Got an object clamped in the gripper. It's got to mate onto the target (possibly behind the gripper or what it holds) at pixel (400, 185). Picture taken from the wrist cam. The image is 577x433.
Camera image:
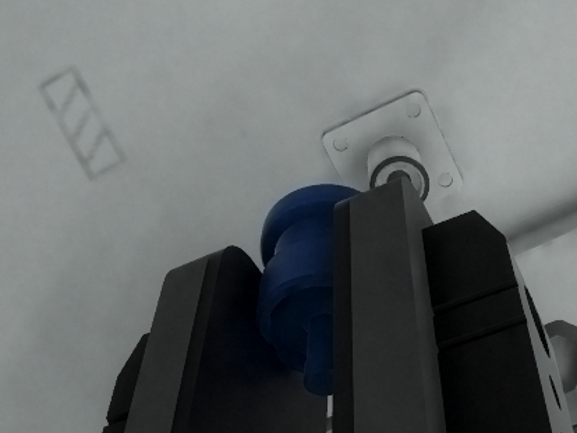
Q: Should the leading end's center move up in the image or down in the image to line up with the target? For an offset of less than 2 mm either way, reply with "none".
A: none
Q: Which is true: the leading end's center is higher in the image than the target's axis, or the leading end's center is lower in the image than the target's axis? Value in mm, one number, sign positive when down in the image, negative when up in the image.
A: -1
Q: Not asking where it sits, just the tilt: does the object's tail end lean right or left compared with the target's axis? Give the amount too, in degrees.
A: left, 1°
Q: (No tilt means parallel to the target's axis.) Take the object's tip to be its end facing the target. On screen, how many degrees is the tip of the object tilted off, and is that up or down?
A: 18°, up
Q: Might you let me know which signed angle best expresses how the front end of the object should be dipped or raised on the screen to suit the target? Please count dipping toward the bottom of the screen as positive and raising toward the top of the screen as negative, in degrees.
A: +18°
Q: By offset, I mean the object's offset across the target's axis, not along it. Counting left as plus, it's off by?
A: 10 mm
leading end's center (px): x=328, y=236
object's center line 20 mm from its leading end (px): x=321, y=366
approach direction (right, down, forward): [0.01, -0.41, 0.91]
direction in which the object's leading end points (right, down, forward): [0.02, -0.68, 0.74]
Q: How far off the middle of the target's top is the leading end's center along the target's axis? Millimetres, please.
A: Hard to tell when looking along the axis: roughly 16 to 29 mm. A side view would settle it.
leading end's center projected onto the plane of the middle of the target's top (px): x=331, y=180
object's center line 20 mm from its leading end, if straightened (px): x=324, y=307
